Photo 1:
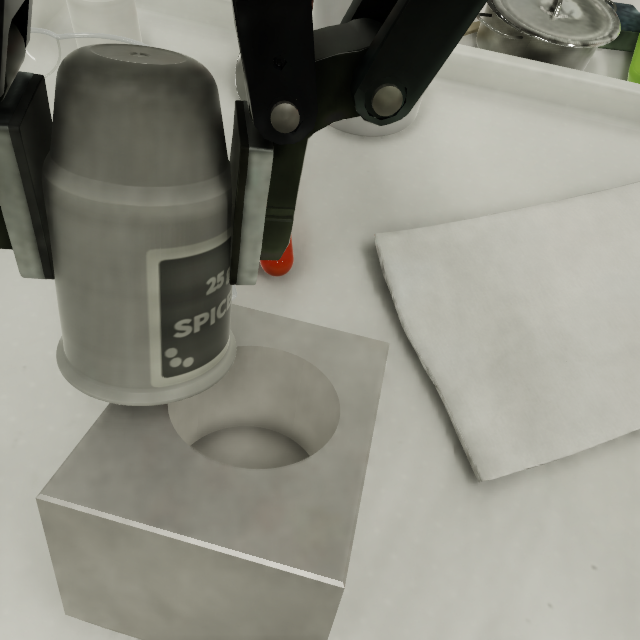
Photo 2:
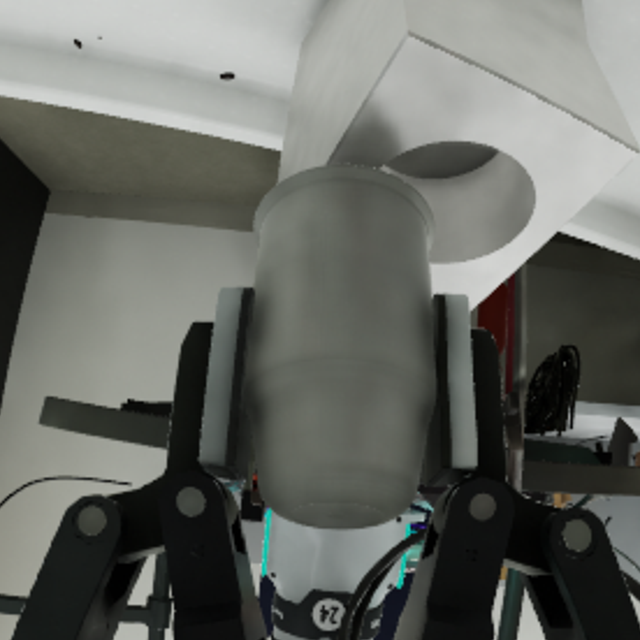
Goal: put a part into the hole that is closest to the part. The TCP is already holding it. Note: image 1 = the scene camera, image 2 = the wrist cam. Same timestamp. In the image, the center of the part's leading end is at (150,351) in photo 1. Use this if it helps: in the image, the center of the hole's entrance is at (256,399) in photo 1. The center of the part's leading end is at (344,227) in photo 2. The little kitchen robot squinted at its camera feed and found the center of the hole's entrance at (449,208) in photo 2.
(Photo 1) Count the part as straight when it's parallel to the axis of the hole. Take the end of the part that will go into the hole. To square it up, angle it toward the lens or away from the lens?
Away from the lens
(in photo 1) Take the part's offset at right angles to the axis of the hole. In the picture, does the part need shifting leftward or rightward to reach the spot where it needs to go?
It needs shifting rightward.
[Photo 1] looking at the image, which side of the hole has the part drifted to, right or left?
left
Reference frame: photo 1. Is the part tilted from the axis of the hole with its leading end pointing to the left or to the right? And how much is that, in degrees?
0.1 deg left
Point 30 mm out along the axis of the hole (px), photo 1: (265,314)
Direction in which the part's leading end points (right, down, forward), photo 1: [-0.14, 0.82, 0.56]
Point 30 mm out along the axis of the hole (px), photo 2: (459,298)
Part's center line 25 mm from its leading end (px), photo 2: (342,309)
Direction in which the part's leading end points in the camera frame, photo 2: [0.03, -0.80, 0.60]
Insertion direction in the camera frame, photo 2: [0.04, -0.82, 0.58]
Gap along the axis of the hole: 13.4 mm
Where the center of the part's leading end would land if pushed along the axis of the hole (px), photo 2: (345,189)
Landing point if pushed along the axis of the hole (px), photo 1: (152,389)
